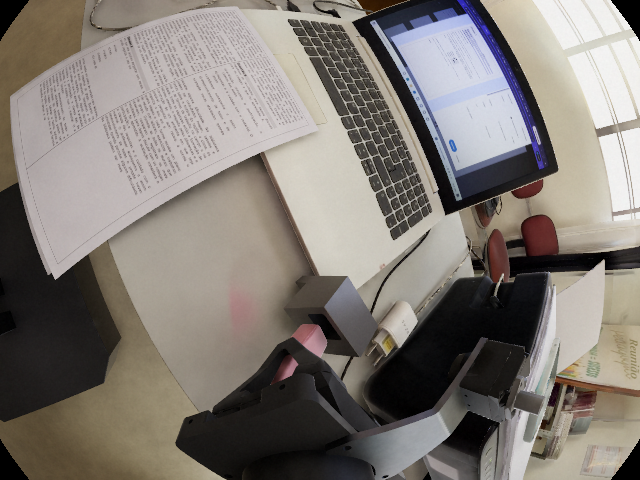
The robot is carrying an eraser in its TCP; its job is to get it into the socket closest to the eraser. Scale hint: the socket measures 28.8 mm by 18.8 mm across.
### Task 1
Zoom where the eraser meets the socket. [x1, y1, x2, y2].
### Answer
[260, 260, 380, 380]
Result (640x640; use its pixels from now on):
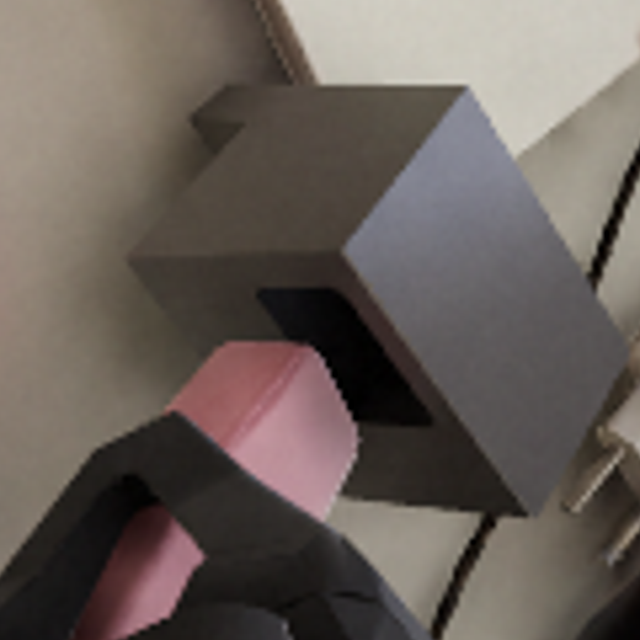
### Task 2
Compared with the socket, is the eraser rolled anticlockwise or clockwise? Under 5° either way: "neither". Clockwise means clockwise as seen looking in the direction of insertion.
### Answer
clockwise
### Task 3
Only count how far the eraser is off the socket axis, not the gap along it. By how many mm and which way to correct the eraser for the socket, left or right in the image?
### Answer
3 mm right
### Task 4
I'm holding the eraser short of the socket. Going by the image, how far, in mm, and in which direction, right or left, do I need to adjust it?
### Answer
3 mm, right
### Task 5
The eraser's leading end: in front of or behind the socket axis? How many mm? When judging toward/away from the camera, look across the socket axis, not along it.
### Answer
8 mm behind
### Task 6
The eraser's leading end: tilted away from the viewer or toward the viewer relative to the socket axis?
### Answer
away
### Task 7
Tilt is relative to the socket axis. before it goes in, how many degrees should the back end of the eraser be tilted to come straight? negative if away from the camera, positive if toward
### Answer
-7°
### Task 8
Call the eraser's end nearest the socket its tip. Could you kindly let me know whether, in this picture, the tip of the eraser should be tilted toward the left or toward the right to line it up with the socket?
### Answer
The tip should be tilted toward the right.
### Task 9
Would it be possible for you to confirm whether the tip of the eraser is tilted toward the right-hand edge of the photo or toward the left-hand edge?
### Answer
It is tilted toward the left-hand edge.
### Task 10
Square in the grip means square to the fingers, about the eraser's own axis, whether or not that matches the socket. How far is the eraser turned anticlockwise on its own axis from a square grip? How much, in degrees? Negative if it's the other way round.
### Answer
-10
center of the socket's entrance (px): [345, 359]
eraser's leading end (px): [298, 383]
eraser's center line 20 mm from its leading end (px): [235, 482]
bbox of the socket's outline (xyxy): [249, 286, 441, 428]
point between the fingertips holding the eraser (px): [197, 506]
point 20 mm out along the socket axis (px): [268, 460]
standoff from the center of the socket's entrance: 4 mm
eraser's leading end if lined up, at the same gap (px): [331, 377]
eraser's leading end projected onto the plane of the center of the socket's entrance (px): [311, 366]
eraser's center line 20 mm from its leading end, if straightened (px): [221, 482]
